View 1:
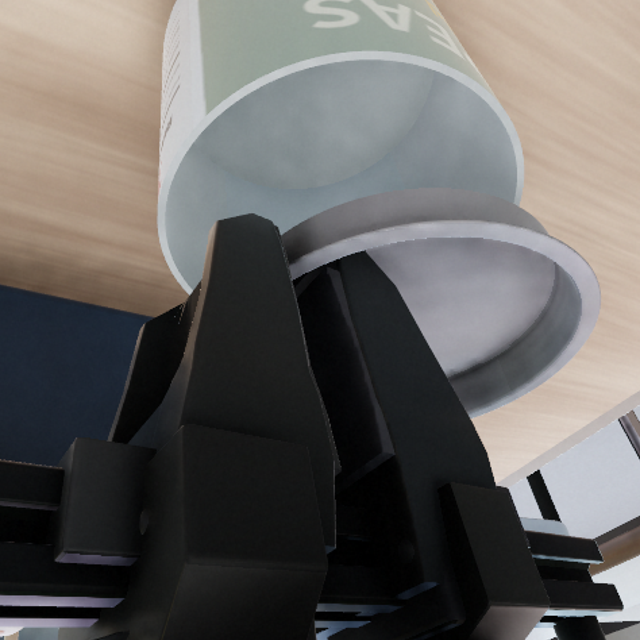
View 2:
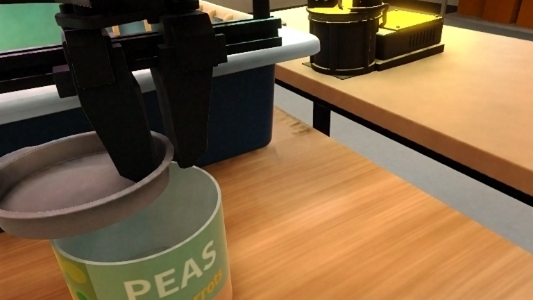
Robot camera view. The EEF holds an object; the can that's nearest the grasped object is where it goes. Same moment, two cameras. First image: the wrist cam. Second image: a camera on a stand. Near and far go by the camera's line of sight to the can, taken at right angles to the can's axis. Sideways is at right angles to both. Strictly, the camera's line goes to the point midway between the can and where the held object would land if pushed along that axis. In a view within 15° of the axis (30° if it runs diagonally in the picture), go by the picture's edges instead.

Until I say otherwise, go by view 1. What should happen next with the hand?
Swing the object's back end 3 degrees right and 3 degrees toward the camera, pivoting on its leading end. Move the object 4.2 mm left and 16.3 mm toward the camera. Then push it straight in.
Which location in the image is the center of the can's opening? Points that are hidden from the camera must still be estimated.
(344, 227)
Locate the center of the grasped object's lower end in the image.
(393, 309)
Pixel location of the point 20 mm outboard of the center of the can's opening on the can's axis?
(368, 315)
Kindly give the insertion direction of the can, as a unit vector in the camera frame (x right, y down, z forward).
[-0.14, -0.75, 0.65]
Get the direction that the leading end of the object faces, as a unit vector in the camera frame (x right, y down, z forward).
[-0.10, -0.79, 0.60]
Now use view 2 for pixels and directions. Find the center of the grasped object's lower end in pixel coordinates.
(89, 188)
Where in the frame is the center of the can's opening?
(138, 203)
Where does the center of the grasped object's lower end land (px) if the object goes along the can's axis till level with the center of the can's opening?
(94, 204)
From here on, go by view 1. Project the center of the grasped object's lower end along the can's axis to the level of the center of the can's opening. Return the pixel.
(384, 279)
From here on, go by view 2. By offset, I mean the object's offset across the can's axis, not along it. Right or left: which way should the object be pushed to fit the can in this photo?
It should be pushed to the right.
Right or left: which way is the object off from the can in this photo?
It's off to the left.
